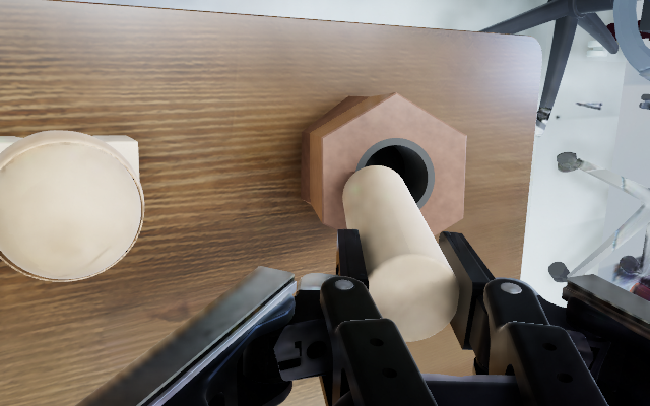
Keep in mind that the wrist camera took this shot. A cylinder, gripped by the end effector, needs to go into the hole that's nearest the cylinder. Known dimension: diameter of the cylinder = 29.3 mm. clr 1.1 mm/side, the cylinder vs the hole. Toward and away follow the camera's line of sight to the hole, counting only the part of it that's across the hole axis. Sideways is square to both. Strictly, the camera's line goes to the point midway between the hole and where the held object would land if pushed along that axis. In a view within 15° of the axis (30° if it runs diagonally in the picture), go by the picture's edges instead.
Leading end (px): [374, 195]
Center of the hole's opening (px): [395, 179]
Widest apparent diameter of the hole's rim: 68 px
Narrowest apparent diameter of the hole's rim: 65 px
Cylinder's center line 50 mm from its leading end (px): [390, 242]
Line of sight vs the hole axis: 17 degrees
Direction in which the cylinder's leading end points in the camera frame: [-0.02, -0.35, 0.94]
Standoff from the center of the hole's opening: 4 mm
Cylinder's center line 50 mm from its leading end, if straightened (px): [405, 217]
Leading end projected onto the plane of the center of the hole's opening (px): [372, 194]
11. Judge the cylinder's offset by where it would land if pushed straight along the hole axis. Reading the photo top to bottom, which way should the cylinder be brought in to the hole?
Toward the top
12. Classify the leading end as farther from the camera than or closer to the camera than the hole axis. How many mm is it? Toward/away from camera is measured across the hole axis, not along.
Closer, 6 mm
